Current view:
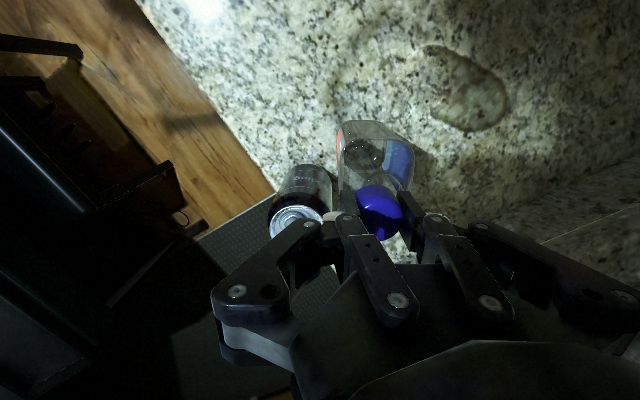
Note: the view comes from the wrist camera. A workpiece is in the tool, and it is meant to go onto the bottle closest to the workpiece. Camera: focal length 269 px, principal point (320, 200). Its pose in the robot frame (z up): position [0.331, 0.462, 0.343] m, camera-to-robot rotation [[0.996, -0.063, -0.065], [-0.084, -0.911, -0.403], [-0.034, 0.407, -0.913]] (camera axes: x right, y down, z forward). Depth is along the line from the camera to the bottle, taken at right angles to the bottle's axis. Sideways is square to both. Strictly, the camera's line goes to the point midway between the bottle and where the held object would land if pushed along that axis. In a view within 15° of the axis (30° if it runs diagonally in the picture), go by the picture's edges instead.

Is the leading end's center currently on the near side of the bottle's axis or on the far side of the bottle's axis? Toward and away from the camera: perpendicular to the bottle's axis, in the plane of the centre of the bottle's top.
near side

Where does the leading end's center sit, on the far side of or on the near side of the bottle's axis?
near side

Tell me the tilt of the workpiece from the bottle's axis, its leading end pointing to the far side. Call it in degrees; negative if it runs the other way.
-5.4

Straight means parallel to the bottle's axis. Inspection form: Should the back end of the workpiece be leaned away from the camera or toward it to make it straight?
The back end should be leaned 5.4° toward the camera.

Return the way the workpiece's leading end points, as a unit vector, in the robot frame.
[-0.05, 0.08, -1.00]

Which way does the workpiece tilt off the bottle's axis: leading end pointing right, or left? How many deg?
left, 1.0 degrees

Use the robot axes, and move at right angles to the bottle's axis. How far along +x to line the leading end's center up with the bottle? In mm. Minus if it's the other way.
+12

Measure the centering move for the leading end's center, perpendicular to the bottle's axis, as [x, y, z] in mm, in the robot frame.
[11.7, -1.2, 0.0]

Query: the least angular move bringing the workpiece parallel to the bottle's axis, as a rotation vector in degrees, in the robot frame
[-5, -3, 0]

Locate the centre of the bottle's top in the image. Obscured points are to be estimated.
(386, 198)

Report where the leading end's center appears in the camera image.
(372, 206)

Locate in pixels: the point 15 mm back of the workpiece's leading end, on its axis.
(377, 218)

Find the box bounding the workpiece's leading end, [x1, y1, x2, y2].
[347, 184, 396, 226]

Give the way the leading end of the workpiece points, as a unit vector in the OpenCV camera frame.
[-0.02, -0.48, 0.88]

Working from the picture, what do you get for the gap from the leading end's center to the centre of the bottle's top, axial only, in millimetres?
13 mm

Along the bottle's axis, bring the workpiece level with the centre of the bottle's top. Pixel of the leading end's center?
(369, 197)

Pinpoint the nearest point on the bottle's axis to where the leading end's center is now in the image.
(390, 206)

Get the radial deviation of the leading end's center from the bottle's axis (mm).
12 mm
